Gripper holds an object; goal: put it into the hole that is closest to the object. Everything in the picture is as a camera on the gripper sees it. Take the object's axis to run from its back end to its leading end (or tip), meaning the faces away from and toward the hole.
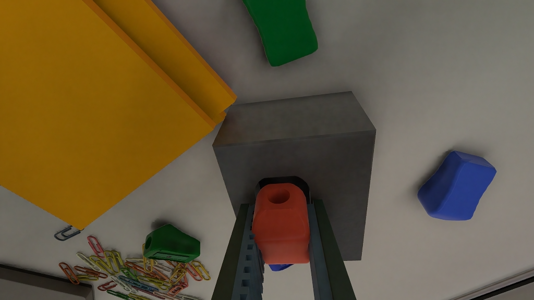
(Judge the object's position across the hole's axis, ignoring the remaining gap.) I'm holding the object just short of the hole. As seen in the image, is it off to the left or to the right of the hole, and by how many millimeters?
To the left, 1 mm
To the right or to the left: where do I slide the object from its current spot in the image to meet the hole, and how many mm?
To the right, 1 mm
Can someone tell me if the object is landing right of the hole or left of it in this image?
It's landing left of it.
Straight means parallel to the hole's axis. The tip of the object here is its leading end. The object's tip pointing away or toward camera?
away
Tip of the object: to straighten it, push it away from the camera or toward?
Toward
